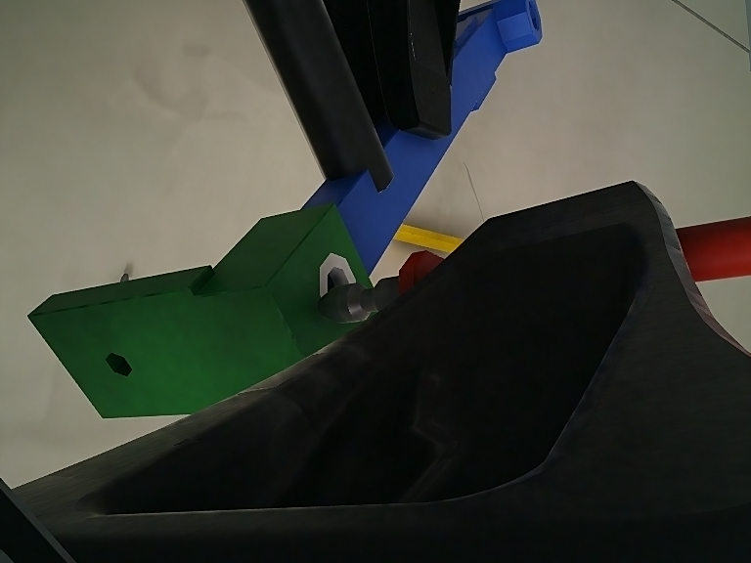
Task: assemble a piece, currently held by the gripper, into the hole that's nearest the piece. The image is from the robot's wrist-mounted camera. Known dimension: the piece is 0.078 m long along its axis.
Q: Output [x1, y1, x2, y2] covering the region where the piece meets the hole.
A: [260, 240, 440, 420]
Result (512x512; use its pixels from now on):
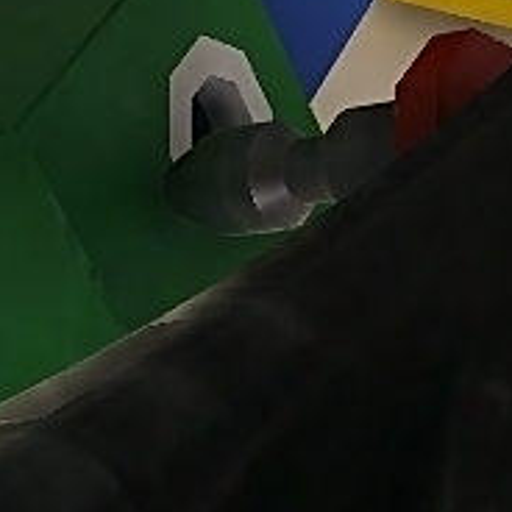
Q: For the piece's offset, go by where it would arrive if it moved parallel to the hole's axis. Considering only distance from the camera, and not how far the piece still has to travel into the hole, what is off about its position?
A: It is too close to the camera
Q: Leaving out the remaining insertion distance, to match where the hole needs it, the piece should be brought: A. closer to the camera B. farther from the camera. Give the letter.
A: B
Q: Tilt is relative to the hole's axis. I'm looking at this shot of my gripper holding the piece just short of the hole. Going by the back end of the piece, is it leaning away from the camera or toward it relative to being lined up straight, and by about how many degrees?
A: Toward the camera, 6°
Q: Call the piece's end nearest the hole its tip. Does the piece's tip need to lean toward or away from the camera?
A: It needs to lean toward the camera.
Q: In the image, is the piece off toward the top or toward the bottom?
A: Bottom
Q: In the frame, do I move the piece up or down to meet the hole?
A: up
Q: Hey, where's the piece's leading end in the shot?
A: (179, 189)
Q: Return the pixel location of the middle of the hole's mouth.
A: (221, 132)
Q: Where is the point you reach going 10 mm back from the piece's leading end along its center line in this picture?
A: (320, 169)
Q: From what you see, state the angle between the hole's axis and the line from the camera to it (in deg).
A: 57 deg
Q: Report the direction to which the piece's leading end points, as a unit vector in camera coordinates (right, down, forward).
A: [-0.80, 0.13, 0.59]
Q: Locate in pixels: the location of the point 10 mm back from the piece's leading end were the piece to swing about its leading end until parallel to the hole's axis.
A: (331, 169)
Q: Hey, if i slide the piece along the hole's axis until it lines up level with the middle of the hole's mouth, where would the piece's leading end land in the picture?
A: (161, 191)
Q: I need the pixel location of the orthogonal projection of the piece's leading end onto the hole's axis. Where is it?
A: (238, 129)
